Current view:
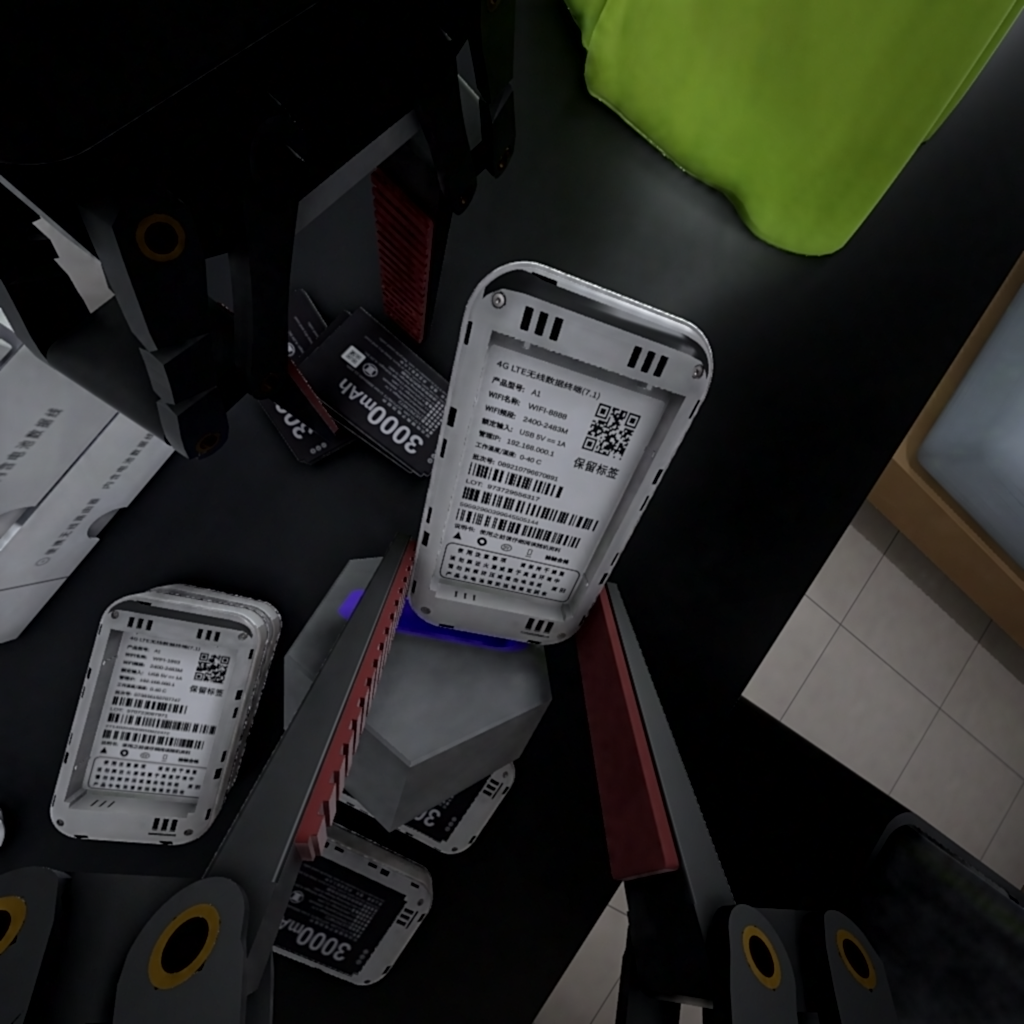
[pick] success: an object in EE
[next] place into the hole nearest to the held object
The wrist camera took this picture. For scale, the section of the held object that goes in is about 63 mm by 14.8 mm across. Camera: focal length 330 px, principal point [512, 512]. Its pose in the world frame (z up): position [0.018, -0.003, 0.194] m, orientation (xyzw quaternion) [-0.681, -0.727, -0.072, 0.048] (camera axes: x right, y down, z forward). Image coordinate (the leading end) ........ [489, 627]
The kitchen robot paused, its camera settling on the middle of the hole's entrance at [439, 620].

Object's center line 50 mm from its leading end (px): [531, 513]
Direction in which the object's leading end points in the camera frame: [-0.29, 0.86, 0.43]
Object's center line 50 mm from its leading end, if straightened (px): [532, 513]
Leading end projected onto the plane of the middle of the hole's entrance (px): [483, 642]
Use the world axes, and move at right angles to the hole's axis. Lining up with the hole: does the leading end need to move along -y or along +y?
-y
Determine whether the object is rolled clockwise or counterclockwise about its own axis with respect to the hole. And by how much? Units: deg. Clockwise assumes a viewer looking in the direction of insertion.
0°
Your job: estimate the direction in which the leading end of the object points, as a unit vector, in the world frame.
[0.89, -0.16, -0.44]
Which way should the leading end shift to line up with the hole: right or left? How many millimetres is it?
Left, 19.0 mm
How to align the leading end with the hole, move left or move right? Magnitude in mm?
Left, 19.0 mm
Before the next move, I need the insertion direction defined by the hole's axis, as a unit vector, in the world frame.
[0.89, -0.17, -0.43]
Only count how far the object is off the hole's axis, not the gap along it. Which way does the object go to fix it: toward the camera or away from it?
Away from the camera, 4.0 mm.
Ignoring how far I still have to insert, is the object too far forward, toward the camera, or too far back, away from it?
It's too far forward.
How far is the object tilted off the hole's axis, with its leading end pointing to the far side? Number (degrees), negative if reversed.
0
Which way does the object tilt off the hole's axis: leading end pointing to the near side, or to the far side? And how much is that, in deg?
0°
